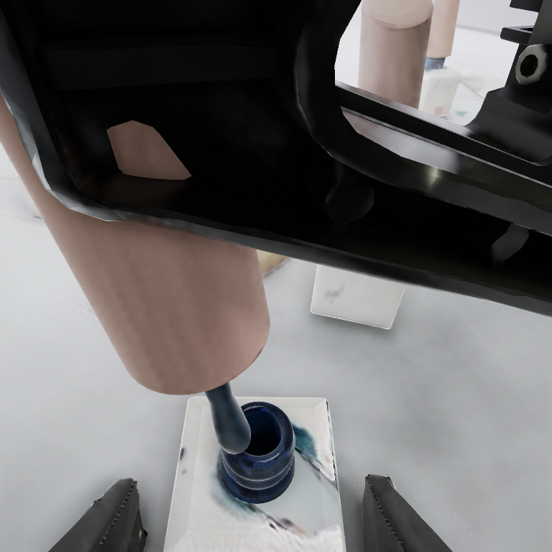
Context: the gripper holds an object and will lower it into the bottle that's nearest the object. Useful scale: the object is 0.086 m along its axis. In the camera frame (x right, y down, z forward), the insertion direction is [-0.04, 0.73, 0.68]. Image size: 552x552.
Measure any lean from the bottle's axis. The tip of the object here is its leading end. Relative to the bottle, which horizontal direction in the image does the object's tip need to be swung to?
Left
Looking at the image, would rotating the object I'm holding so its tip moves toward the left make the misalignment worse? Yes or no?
No
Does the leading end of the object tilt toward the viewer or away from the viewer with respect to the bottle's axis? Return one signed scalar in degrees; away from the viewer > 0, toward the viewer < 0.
-1.4
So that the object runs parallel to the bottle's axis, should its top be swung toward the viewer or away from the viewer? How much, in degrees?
toward, 1.4 deg
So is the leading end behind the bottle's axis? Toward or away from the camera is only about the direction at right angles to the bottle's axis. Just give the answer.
no
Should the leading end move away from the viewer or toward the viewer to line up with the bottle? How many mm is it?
away, 4.1 mm
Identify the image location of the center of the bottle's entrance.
(258, 430)
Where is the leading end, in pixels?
(237, 442)
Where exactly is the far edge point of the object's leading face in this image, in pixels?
(237, 428)
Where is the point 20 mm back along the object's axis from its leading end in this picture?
(207, 360)
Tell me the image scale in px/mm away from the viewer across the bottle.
5.9
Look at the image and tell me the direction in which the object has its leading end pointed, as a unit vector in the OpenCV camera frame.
[0.11, 0.74, 0.66]
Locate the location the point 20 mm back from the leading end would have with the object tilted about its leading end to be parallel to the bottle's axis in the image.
(233, 361)
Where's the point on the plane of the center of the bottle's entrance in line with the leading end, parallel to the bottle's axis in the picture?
(237, 456)
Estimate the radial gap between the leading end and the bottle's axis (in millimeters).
5.3 mm
